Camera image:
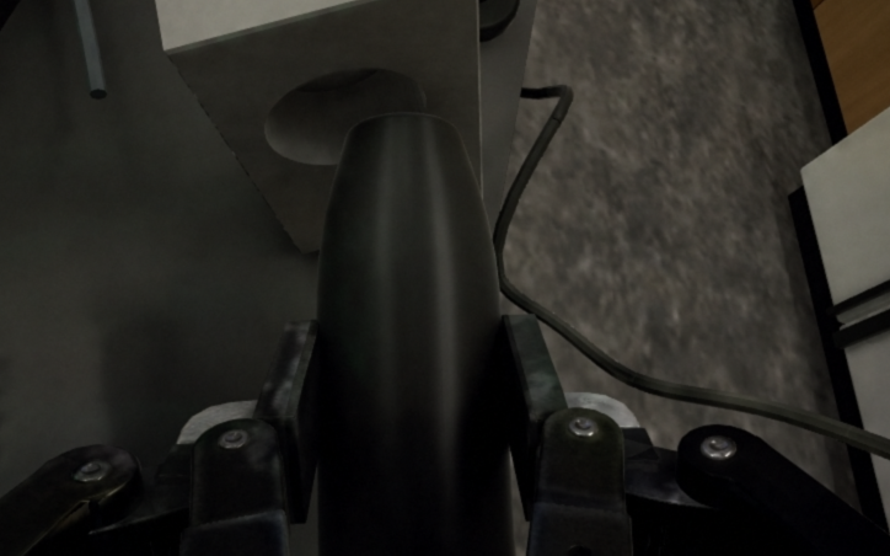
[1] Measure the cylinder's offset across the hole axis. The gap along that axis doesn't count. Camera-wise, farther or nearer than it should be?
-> Nearer
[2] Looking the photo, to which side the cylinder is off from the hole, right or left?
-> Right
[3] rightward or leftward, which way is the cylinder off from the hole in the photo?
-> rightward
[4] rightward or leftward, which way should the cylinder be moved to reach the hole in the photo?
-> leftward
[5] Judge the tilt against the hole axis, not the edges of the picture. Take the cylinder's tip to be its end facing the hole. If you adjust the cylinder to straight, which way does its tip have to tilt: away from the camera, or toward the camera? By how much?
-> Away from the camera, 10 degrees
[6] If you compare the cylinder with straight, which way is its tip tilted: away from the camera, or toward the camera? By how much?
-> Toward the camera, 10 degrees
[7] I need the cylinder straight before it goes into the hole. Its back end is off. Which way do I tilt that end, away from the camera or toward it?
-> Toward the camera.
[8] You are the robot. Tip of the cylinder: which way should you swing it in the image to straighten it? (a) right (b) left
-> b
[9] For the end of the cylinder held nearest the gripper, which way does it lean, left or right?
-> left
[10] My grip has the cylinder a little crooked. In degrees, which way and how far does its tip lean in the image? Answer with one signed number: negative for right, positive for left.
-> -13°
